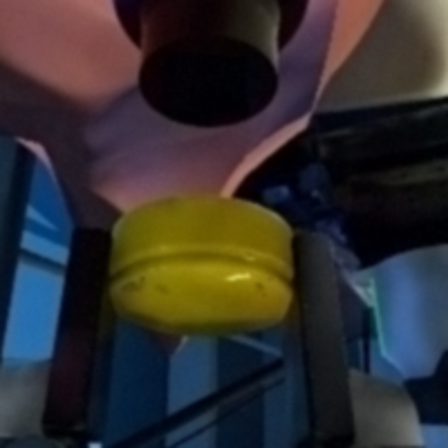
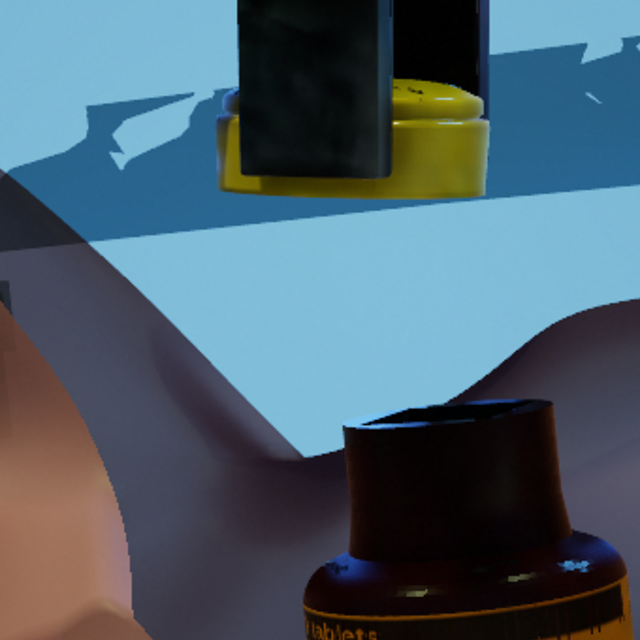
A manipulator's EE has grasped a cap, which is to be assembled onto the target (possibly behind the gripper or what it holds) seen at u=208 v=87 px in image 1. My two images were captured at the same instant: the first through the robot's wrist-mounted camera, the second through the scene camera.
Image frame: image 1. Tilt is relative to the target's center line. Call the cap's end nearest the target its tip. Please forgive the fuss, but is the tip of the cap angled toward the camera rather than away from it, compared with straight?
No
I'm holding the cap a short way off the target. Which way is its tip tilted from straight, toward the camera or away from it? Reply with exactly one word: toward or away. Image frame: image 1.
away
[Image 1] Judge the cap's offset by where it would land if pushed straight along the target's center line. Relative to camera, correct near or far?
Near
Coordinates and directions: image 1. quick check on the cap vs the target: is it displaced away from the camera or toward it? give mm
away from the camera, 12 mm
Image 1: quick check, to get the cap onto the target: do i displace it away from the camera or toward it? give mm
toward the camera, 12 mm
